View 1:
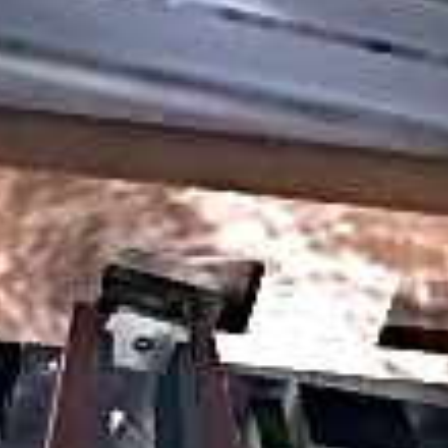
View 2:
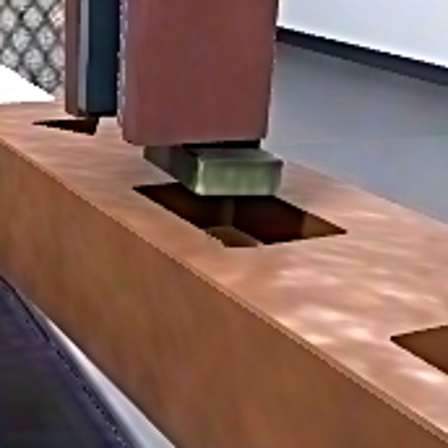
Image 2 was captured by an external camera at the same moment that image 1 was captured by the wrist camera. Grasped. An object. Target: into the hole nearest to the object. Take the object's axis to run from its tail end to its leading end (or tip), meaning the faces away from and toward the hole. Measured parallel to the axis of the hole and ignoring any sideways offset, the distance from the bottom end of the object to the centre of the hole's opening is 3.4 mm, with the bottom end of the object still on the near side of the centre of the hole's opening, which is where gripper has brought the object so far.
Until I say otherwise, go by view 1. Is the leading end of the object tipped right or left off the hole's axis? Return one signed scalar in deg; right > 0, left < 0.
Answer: 0
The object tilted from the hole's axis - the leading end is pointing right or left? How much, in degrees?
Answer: 0°
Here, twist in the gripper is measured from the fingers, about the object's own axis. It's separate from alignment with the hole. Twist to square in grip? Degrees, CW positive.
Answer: -6°
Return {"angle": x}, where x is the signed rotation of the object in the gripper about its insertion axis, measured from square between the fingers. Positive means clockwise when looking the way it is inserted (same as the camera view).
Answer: {"angle": 6}
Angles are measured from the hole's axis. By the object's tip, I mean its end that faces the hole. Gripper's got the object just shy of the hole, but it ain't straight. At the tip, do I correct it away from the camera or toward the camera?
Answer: Toward
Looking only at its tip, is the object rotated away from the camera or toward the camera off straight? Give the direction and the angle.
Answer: Away from the camera, 4°
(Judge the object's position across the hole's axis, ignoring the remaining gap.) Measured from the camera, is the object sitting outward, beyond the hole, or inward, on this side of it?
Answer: Inward
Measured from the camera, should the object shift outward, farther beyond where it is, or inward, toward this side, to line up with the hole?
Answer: Outward
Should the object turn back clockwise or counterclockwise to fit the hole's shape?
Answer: counterclockwise
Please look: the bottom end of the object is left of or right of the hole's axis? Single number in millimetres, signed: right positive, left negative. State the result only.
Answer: -6.3
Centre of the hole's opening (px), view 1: (184, 293)
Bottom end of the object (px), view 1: (154, 302)
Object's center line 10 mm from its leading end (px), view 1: (156, 335)
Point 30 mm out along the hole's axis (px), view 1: (198, 404)
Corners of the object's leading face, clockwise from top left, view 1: (107, 262), (220, 291), (198, 341), (88, 313)
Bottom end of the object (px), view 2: (208, 174)
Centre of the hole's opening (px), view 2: (233, 208)
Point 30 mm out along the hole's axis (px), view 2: (244, 1)
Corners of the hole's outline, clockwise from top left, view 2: (129, 187), (232, 176), (352, 232), (234, 249)
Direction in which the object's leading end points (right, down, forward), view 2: [-0.08, 0.99, 0.06]
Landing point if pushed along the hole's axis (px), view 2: (206, 196)
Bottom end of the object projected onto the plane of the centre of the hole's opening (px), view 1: (153, 292)
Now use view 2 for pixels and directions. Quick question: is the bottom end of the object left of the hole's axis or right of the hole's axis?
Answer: Left
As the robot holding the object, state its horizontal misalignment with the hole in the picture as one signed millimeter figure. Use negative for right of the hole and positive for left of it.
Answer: +3.9 mm
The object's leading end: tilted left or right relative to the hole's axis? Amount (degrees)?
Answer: 2° left
